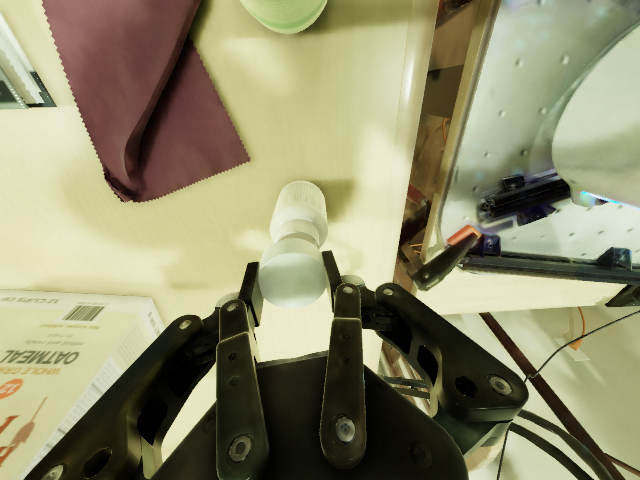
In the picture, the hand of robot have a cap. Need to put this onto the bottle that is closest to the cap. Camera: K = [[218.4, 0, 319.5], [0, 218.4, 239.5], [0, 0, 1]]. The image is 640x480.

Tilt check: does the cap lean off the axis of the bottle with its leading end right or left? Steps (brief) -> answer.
Leading end at [292, 266]
10 mm back along its center line: [293, 275]
If it were straight, that would be at [291, 276]
The difference has a component of 1.5 px right
At about 1.53 px/mm, that's 1.5 / 1.53 = 1.0 mm
Its rear end leans asin(1.0 / 10) = 6° that way, so its leading end points left
Answer: Left

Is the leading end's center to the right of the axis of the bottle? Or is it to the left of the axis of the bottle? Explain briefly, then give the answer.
Leading end at [292, 266], bottle at [297, 250]
Gap along the axis ≈ 18.7 mm
Pushed straight on, it lands at [294, 250]
Its miss has a component of 2.8 px left
Scale that way ≈ 1.31 px/mm
Offset = 2.8 / 1.31 = 2.1 mm
Answer: Left

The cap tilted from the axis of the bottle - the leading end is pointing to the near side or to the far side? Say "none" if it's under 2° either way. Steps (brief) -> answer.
Leading end at [292, 266]
10 mm back along its center line: [293, 275]
If it were straight, that would be at [291, 276]
The difference has a component of 1.3 px to the near side
At about 1.12 px/mm, that's 1.3 / 1.12 = 1.2 mm
Its rear end leans asin(1.2 / 10) = 7° that way, so its leading end points to the far side
Answer: Far side
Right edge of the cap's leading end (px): [323, 267]
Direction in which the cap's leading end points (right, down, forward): [-0.14, -0.47, 0.87]
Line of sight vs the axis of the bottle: 37°
